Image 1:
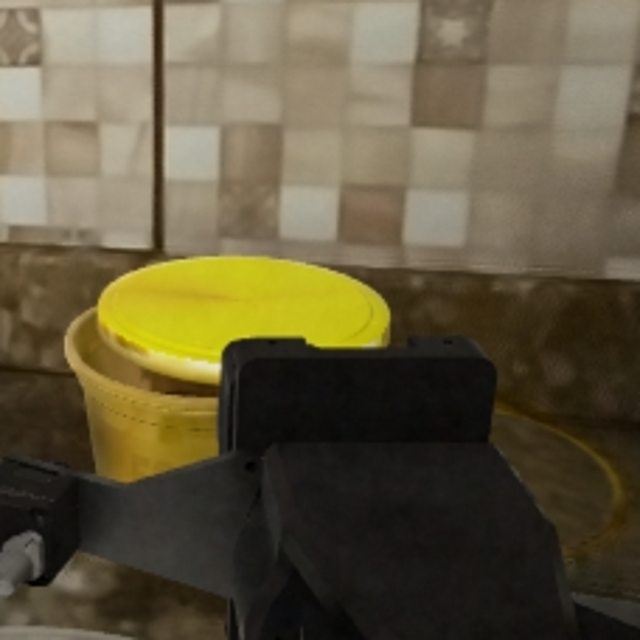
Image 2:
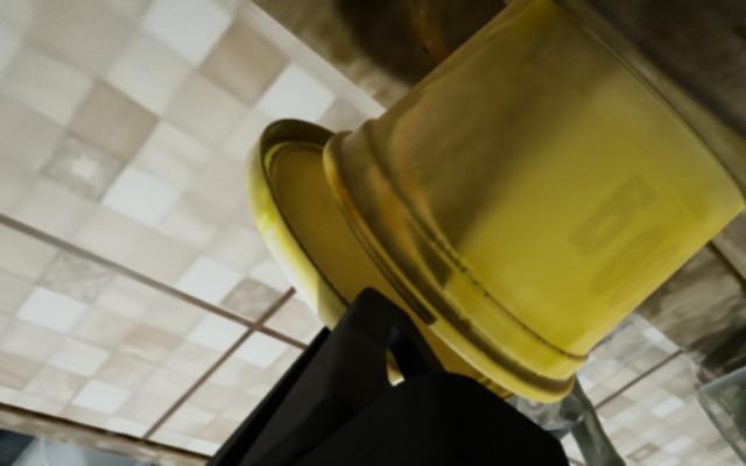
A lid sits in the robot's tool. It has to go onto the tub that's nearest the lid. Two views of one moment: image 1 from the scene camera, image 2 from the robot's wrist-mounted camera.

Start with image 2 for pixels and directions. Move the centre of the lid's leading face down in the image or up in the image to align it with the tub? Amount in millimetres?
down, 13.6 mm
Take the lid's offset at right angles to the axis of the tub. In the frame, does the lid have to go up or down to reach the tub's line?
It has to go down in the frame.
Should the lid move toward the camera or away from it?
away
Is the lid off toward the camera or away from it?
toward
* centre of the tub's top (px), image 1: [199, 336]
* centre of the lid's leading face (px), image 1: [238, 323]
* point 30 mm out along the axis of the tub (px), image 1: [200, 269]
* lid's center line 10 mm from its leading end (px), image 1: [239, 300]
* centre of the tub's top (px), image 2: [449, 257]
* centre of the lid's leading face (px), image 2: [403, 244]
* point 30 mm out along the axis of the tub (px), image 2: [389, 309]
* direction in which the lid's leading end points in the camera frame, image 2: [0.68, -0.64, -0.35]
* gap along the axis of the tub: 6.2 mm
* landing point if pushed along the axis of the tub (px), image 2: [416, 232]
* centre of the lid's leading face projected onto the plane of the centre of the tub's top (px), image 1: [238, 336]
